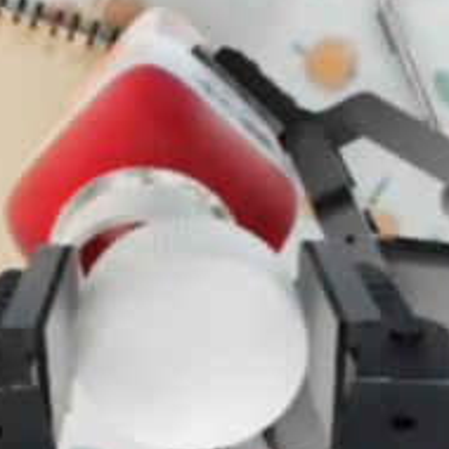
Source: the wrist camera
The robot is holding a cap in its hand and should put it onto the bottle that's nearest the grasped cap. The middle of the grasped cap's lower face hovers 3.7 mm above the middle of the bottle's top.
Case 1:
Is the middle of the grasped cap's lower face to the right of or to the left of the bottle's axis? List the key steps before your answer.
Leading end at [188, 317], bottle at [141, 295]
Gap along the axis ≈ 3.7 mm
Pushed straight on, it lands at [188, 309]
Its miss has a component of 47.7 px to the right
Scale that way ≈ 5.32 px/mm
Offset = 47.7 / 5.32 = 9.0 mm
So: Right

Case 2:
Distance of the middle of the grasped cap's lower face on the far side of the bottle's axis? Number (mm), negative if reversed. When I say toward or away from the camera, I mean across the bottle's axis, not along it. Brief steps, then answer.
Leading end at [188, 317], bottle at [141, 295]
Gap along the axis ≈ 3.7 mm
Pushed straight on, it lands at [188, 309]
Its miss has a component of 12.5 px further from the camera
Scale that way ≈ 4.71 px/mm
Offset = 12.5 / 4.71 = 2.7 mm
So: 2.7

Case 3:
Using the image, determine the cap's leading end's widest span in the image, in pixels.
220

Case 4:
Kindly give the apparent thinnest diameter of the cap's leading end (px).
193

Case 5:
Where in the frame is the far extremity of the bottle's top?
[139, 370]

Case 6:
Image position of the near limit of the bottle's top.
[143, 212]

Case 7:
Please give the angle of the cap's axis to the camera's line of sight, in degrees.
26

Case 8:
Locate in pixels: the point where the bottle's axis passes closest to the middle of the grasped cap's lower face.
[140, 303]
